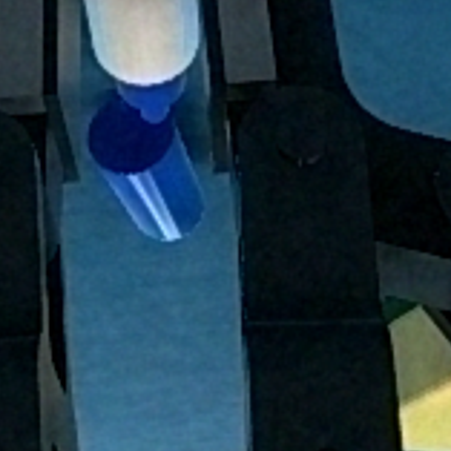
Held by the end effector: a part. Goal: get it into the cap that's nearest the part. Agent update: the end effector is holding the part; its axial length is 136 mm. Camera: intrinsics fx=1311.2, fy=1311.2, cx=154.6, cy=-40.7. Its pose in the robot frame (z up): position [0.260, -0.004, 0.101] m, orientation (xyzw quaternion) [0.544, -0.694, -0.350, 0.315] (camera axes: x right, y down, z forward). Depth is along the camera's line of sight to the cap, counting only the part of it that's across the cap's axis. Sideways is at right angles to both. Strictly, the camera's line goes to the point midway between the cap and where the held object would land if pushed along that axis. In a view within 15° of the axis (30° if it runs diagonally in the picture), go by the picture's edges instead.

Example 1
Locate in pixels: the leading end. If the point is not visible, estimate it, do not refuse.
(154, 111)
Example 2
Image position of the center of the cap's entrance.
(130, 133)
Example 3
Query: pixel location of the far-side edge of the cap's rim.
(114, 100)
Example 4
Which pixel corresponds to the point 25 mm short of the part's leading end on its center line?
(145, 28)
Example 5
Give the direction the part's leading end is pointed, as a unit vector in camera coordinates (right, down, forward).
[0.05, 0.55, 0.83]
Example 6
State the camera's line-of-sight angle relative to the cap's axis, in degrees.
29°
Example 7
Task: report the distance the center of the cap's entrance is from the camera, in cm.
20.9 cm
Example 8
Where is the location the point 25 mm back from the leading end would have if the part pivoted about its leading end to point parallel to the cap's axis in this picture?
(116, 31)
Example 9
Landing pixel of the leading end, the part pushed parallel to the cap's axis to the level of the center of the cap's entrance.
(163, 129)
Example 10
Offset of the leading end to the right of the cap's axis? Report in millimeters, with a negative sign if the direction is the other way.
4.9
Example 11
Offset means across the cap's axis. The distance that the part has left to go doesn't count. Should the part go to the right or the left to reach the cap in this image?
The left
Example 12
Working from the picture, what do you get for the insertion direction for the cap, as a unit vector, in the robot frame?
[-1.00, 0.00, 0.00]
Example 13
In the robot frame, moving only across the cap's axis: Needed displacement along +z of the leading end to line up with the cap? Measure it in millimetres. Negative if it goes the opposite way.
-0.1
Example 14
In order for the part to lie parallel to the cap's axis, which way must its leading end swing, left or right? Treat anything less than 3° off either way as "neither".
right
